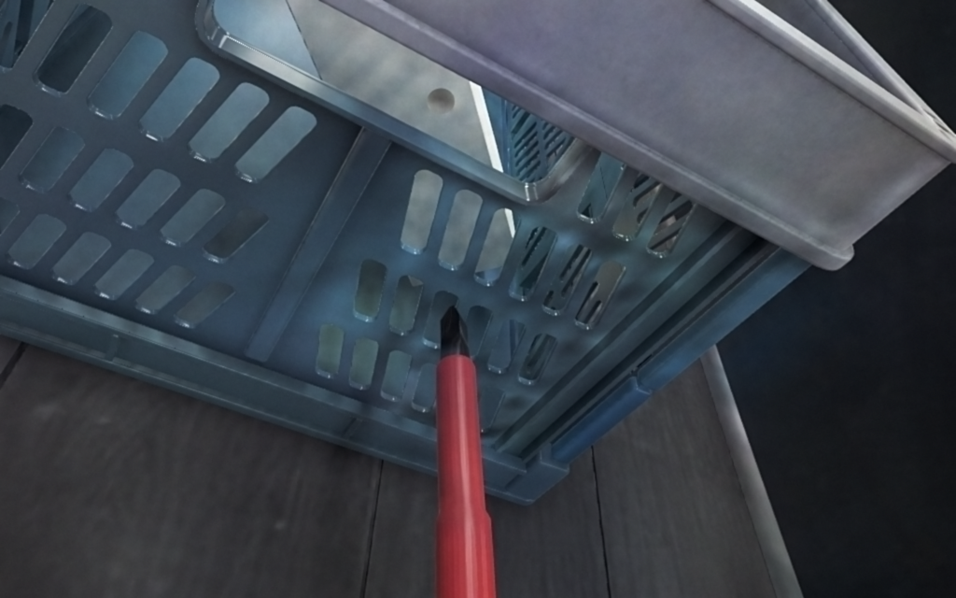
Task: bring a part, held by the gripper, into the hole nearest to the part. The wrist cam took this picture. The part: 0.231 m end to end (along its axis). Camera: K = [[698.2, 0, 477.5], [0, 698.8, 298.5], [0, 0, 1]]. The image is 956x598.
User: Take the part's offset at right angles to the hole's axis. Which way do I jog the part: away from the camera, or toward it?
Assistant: away
